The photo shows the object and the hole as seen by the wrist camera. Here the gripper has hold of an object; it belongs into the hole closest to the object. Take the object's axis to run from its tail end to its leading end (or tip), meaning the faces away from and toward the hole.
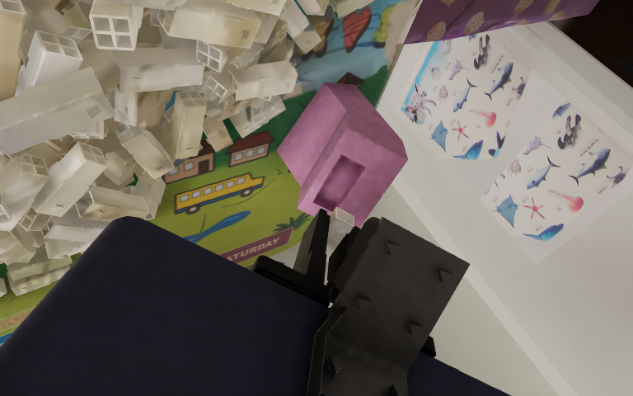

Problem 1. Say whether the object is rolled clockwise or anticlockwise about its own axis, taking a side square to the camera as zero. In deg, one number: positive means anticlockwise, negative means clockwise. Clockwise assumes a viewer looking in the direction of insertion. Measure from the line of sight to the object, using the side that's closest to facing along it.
-26.6
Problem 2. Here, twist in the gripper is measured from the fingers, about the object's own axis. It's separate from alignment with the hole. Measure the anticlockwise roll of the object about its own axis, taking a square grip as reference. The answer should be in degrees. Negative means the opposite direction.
0.2
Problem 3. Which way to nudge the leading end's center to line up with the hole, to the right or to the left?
right
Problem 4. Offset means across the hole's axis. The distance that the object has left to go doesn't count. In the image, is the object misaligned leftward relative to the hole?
Yes
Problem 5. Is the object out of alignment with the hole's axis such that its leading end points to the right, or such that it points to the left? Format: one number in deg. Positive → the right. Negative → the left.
0.7
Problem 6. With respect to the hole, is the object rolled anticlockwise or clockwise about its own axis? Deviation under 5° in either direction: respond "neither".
neither
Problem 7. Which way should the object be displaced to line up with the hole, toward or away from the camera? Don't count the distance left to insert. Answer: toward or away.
toward
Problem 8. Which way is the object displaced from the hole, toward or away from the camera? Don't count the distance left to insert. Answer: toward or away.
away
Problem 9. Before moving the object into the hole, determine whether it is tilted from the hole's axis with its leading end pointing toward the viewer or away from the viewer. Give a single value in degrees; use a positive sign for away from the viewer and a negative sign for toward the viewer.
0.8
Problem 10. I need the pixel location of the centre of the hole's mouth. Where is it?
(338, 184)
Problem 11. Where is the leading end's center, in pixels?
(330, 231)
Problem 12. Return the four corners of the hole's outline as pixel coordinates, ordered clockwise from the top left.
(341, 154), (365, 167), (335, 213), (311, 201)
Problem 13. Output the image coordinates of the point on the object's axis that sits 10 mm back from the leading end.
(329, 243)
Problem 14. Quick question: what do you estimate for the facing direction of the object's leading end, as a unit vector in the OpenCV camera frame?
[0.07, -0.47, 0.88]
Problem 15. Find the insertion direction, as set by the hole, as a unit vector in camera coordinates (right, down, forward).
[0.05, -0.48, 0.87]
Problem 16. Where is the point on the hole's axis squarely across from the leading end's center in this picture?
(337, 206)
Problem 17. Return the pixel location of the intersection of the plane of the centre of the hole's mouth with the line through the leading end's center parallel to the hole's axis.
(331, 209)
